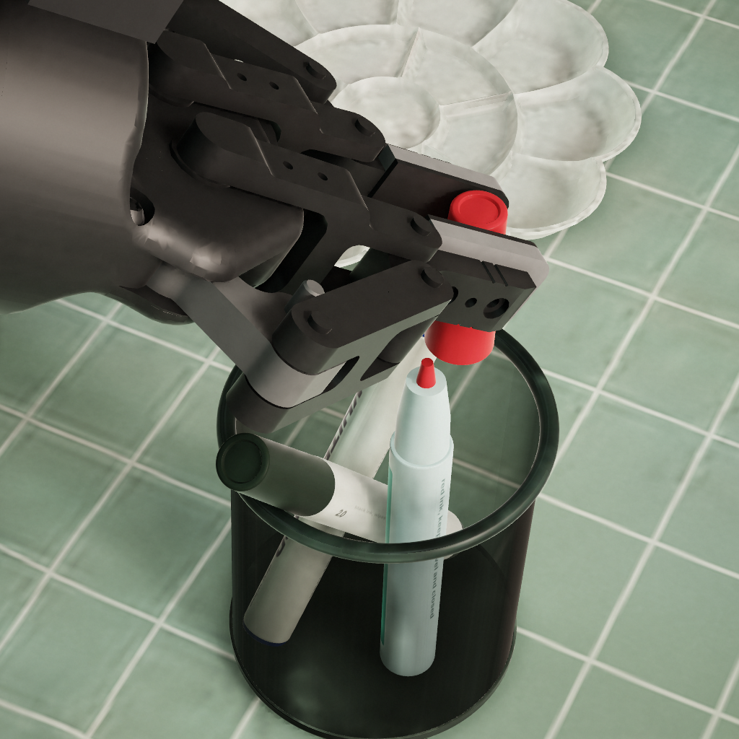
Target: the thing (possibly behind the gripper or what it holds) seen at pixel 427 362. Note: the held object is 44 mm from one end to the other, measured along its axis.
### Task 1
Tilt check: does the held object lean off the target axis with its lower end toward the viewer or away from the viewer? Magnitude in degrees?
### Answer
toward, 1°
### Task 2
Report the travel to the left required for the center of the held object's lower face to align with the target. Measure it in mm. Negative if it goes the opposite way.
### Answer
+7
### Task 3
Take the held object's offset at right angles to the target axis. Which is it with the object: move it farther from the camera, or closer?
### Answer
Move it closer to the camera, 4 mm.
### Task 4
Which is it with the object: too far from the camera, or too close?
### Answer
Too far from the camera, 4 mm.
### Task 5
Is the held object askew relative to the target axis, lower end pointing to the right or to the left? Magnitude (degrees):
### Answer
left, 3°
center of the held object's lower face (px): (459, 339)
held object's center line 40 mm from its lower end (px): (477, 221)
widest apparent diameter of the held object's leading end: 70 px
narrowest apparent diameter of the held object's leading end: 51 px
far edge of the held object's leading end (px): (460, 314)
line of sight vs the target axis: 42°
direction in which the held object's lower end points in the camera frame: [-0.07, 0.67, 0.74]
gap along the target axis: 5 mm
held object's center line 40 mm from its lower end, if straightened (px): (468, 223)
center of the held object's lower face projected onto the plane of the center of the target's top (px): (457, 353)
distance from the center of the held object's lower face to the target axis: 8 mm
